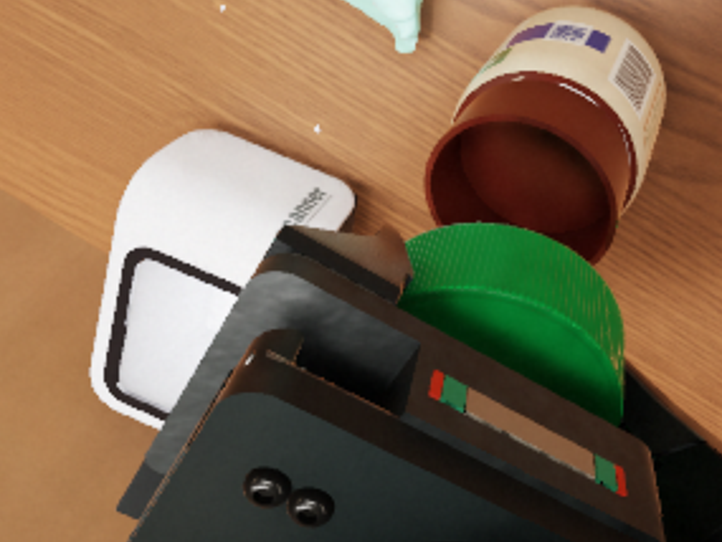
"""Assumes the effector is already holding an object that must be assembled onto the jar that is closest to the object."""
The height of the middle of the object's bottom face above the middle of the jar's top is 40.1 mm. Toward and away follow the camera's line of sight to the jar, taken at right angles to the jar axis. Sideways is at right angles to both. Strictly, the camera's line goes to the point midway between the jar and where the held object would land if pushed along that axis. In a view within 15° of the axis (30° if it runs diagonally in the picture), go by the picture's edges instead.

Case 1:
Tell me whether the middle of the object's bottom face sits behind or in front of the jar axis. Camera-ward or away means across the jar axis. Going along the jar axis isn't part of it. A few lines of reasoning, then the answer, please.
Leading end at (491, 332), jar at (517, 205)
Gap along the axis ≈ 40.1 mm
Pushed straight on, it lands at (533, 240)
Its miss has a component of 24.6 px away from the viewer
Scale that way ≈ 2.63 px/mm
Offset = 24.6 / 2.63 = 9.4 mm
Answer: Behind

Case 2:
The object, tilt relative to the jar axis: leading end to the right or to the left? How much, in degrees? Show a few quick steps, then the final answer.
Leading end at (491, 332)
10 mm back along its center line: (485, 359)
If it were straight, that would be at (478, 360)
The difference has a component of 6.2 px to the right
At about 4.08 px/mm, that's 6.2 / 4.08 = 1.5 mm
Its back end leans asin(1.5 / 10) = 9° that way, so its leading end points to the left
Answer: Left, 9 degrees

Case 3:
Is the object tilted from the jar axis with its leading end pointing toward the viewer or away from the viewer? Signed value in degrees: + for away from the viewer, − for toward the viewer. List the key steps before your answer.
Leading end at (491, 332)
10 mm back along its center line: (485, 359)
If it were straight, that would be at (478, 360)
The difference has a component of 3.3 px toward the viewer
At about 2.65 px/mm, that's 3.3 / 2.65 = 1.2 mm
Its back end leans asin(1.2 / 10) = 7° that way, so its leading end points away from the viewer
Answer: 7
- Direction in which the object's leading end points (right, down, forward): [0.10, -0.54, 0.84]
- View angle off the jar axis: 38 degrees
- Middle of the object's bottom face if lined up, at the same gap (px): (471, 294)
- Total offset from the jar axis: 12.9 mm
